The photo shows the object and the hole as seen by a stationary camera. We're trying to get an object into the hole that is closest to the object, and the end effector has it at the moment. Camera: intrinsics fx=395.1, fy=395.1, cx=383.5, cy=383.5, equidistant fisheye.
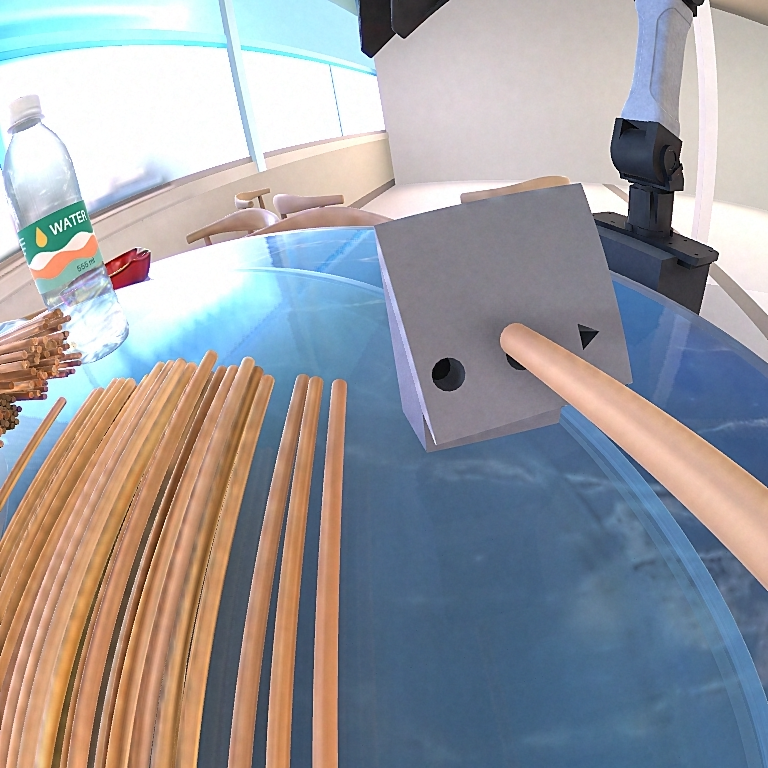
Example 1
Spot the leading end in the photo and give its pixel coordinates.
(514, 338)

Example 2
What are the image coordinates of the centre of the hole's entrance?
(521, 353)

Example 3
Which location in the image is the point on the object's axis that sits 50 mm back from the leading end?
(674, 455)

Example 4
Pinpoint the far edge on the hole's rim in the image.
(536, 355)

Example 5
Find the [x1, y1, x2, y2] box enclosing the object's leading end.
[499, 322, 528, 354]

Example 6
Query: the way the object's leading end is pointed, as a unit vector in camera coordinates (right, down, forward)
[-0.09, -0.36, 0.93]

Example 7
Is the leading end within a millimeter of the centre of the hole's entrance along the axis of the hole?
No

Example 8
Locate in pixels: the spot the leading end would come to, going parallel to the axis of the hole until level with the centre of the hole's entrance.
(503, 338)

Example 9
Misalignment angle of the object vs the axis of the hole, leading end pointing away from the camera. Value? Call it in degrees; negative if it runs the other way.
-7

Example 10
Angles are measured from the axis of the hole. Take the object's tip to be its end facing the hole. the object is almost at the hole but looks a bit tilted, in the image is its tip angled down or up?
its tip is angled up.

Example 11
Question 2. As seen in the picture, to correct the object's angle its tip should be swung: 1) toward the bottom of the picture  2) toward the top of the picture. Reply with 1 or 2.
1

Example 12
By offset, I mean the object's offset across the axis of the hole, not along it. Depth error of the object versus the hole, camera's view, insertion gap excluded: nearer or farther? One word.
nearer

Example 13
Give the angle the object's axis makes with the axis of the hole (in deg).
15°
